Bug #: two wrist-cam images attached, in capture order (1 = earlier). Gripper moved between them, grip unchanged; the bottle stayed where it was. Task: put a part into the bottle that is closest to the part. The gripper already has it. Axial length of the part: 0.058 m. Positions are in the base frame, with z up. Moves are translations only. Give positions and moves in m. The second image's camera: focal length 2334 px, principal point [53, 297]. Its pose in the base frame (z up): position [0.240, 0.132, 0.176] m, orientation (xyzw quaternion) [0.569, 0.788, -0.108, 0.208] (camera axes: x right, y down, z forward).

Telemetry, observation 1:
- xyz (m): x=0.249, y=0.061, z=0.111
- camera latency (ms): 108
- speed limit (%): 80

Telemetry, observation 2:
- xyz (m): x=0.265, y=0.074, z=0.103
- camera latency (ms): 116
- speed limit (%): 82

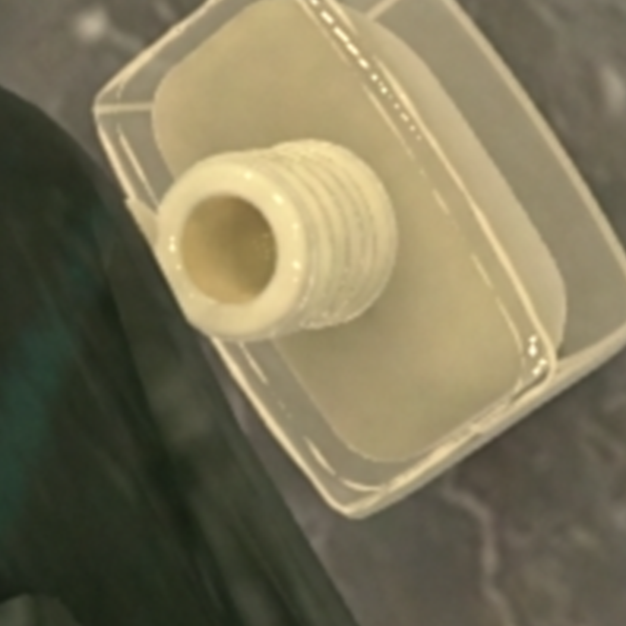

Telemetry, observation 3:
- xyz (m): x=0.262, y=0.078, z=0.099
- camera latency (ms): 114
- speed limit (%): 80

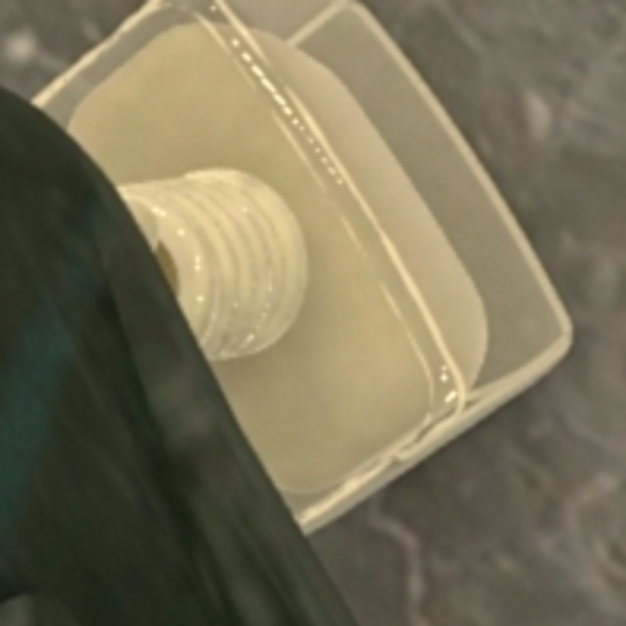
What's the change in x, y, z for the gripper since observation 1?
x=0.013, y=0.017, z=-0.012

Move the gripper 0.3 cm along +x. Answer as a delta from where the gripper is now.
x=0.003, y=0.000, z=0.000

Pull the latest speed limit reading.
80%
